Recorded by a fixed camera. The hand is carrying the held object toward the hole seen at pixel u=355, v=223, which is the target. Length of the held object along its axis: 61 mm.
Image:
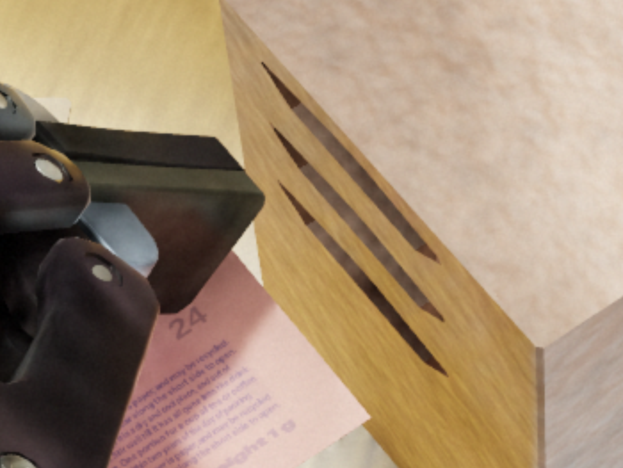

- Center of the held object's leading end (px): (292, 320)
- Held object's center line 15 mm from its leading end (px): (196, 385)
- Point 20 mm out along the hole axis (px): (229, 304)
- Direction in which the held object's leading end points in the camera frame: [0.82, -0.55, 0.14]
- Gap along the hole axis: 14 mm
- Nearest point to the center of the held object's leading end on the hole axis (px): (265, 281)
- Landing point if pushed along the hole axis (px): (382, 262)

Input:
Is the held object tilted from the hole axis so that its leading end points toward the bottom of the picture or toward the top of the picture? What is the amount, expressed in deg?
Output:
1° up

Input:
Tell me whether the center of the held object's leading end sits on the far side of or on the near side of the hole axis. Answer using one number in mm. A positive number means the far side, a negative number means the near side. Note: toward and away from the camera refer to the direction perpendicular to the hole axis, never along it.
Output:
-1

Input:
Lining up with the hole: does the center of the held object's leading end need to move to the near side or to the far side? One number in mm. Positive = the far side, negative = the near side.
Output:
1

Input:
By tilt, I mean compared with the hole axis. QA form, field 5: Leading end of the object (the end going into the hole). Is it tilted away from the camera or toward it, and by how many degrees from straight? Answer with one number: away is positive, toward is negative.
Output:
-4°

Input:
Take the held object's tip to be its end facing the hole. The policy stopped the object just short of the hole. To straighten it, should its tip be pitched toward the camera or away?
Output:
Its tip should be pitched away from the camera.
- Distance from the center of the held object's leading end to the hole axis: 6 mm
